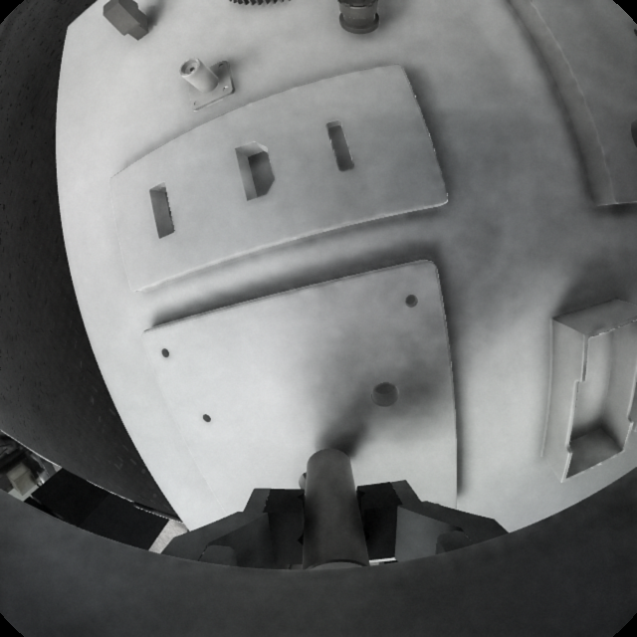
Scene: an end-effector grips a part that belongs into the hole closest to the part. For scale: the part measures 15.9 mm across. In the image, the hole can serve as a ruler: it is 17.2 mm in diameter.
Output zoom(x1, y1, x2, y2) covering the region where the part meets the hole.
zoom(140, 350, 420, 630)
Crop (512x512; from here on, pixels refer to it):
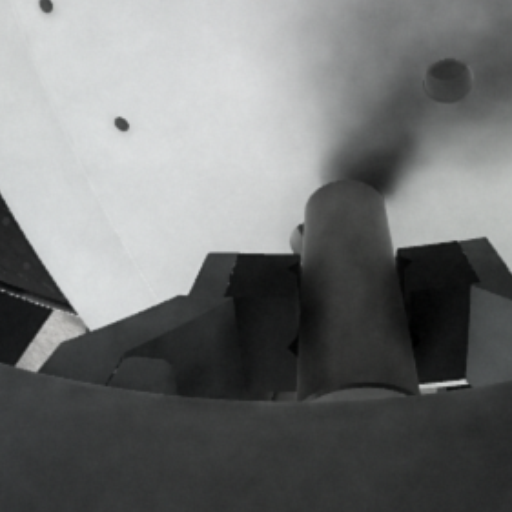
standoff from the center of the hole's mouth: 0.0056 m
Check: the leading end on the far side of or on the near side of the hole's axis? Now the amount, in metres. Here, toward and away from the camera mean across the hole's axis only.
near side, 0.0169 m
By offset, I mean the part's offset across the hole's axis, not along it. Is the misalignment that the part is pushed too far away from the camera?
No
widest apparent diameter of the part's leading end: 81 px
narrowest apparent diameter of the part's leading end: 63 px
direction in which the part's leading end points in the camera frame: [-0.01, -0.12, 0.99]
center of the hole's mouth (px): (328, 246)
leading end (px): (345, 211)
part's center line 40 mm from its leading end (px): (356, 367)
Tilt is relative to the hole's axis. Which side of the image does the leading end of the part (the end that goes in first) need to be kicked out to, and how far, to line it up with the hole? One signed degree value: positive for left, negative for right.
-8°
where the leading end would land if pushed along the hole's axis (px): (348, 194)
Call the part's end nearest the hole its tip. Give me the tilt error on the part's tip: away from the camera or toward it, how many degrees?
Away from the camera, 8°
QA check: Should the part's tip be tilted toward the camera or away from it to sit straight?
The tip should be tilted 8° toward the camera.
